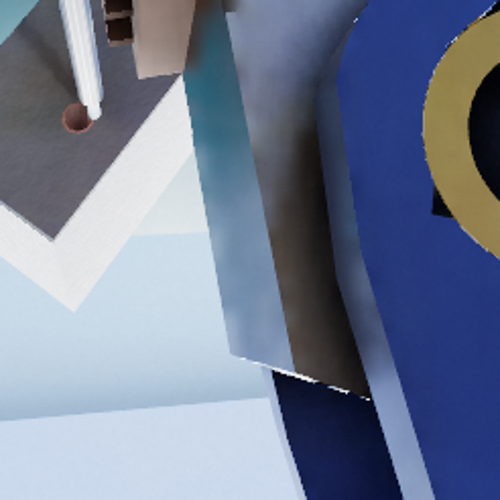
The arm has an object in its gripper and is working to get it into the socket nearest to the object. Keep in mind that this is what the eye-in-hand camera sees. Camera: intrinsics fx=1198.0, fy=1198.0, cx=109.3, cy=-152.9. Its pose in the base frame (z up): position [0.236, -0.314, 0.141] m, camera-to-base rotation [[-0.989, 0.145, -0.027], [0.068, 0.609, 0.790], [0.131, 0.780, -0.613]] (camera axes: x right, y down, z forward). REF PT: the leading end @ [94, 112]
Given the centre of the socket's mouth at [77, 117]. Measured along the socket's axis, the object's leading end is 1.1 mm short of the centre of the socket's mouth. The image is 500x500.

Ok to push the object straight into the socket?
No. Swing the object's back end 7.8° farther from the camera, pivoting on its leading end. Move the object 3.0 mm left. Then slide it straight in.
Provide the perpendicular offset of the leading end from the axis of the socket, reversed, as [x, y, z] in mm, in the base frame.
[3.0, 0.0, -0.1]
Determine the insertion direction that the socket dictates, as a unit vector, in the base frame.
[0.00, 1.00, 0.00]
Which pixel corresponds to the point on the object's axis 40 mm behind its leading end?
[79, 29]
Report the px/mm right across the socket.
5.7
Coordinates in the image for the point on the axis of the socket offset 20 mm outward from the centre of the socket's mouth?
[67, 65]
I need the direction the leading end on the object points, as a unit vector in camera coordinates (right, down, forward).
[0.04, 0.50, 0.87]
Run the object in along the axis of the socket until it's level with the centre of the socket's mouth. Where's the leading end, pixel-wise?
[94, 115]
